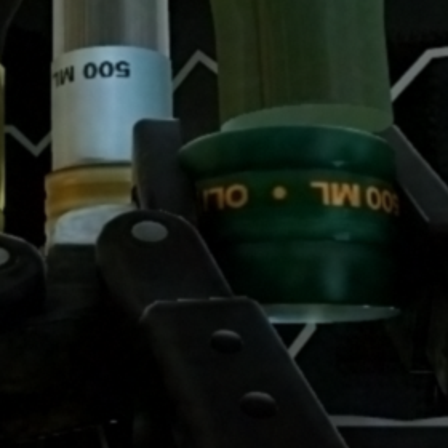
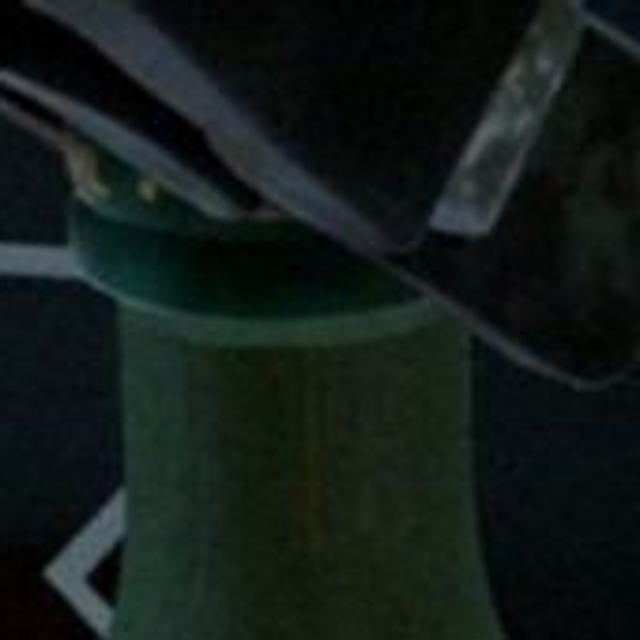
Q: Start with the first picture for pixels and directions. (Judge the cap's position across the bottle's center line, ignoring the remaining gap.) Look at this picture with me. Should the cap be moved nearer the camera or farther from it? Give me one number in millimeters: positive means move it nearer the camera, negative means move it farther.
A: -4.4 mm
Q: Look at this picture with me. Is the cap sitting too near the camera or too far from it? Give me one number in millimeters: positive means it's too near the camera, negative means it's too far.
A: +4.4 mm
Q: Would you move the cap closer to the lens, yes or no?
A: No
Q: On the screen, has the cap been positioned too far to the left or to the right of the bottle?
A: It has been positioned too far to the left.
